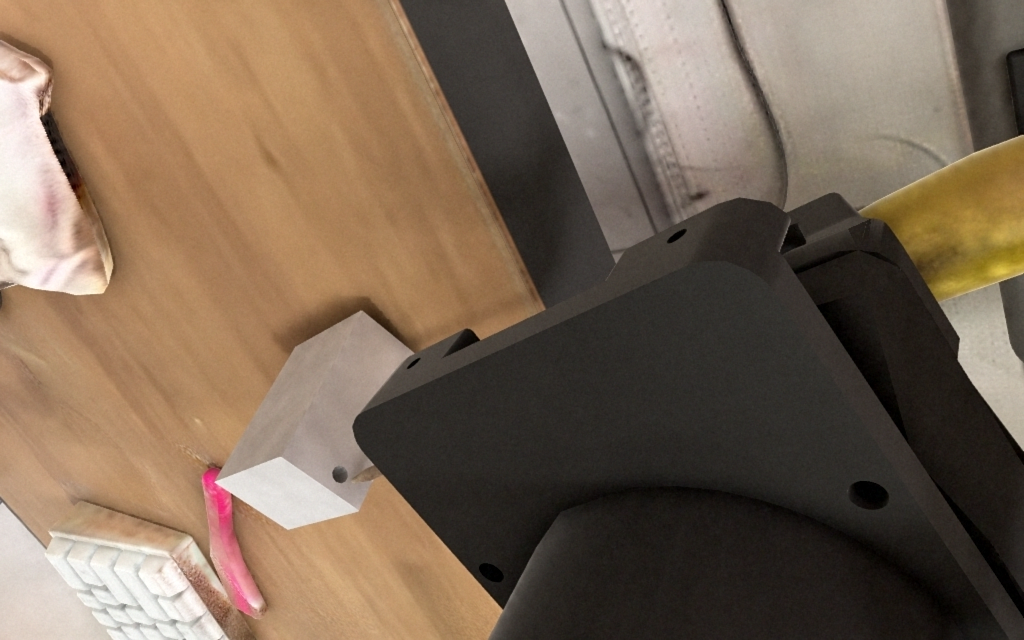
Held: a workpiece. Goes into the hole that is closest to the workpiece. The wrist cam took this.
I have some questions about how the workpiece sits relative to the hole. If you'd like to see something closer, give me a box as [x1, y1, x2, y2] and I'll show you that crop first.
[300, 420, 400, 520]
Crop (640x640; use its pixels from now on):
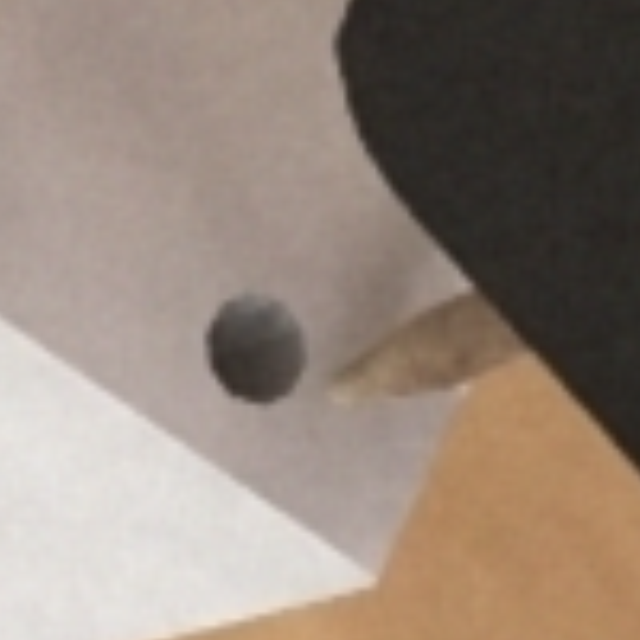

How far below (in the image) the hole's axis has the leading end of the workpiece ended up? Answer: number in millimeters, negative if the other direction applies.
3.1

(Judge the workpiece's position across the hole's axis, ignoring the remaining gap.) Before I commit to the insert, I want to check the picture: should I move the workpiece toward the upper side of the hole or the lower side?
Move it toward the upper side in the picture.

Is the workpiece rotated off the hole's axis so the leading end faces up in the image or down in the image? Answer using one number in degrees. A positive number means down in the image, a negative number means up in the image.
4

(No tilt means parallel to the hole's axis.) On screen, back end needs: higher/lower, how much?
Lower, 4°

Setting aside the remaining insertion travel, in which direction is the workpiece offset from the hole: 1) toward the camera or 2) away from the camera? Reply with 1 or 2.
2

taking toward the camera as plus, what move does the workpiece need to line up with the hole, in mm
+3.8 mm

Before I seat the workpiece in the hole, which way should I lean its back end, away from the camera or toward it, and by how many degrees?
Toward the camera, by 8 degrees.

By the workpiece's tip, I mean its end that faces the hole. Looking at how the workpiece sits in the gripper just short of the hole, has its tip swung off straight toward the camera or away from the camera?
Its tip has swung 8° toward the camera.

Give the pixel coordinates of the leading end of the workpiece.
x=341, y=390

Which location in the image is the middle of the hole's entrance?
x=256, y=348

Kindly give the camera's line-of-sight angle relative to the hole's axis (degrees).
33 deg

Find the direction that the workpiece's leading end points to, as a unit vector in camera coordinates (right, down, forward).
[-0.73, 0.37, 0.57]

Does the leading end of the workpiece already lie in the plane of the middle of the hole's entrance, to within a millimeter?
Yes

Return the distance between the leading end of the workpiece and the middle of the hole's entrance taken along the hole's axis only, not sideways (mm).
0.2 mm

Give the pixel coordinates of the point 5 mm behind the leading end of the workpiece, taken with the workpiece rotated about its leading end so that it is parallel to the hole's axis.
x=397, y=373

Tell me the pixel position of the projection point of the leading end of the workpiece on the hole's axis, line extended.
x=258, y=348

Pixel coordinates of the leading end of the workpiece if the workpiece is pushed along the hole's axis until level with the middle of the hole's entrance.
x=339, y=391
